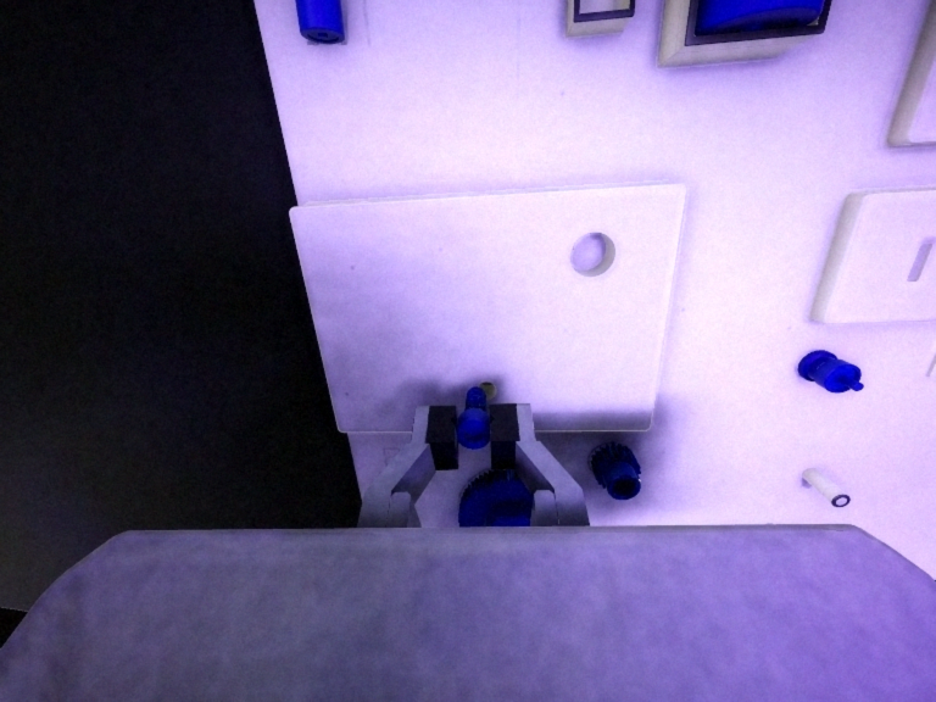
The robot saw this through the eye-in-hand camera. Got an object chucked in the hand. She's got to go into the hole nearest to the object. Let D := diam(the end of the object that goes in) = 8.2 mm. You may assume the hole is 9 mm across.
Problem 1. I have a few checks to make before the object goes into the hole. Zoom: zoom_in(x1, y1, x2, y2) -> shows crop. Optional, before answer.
zoom_in(410, 320, 540, 450)
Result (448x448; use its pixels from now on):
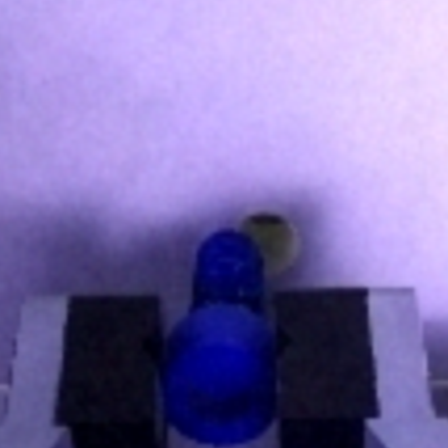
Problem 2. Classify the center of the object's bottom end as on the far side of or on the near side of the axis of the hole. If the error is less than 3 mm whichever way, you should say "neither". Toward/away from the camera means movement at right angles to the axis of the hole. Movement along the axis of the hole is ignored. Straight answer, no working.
near side
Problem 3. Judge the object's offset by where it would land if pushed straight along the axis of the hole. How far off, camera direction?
4.0 mm too close to the camera.
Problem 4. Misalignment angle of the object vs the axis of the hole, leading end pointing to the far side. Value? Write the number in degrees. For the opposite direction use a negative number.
0
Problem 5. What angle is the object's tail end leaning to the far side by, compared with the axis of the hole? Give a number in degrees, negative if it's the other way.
0
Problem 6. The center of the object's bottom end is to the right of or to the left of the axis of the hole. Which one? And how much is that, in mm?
left, 4.3 mm
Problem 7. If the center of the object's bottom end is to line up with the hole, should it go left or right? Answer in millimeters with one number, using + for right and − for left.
+4.3
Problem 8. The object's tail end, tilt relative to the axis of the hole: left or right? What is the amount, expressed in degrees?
right, 1°
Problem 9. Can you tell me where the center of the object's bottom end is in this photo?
[229, 259]
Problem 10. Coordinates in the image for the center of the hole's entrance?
[264, 245]
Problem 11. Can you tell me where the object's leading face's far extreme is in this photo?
[227, 288]
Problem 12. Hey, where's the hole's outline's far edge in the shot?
[262, 274]
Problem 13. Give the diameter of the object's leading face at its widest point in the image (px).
67 px
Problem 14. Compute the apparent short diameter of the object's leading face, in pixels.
58 px
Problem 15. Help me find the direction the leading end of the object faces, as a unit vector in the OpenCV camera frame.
[0.05, -0.39, 0.92]
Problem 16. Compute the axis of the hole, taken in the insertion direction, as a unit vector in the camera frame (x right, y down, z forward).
[0.07, -0.39, 0.92]
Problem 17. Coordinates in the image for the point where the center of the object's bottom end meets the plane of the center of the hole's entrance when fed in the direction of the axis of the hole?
[234, 215]
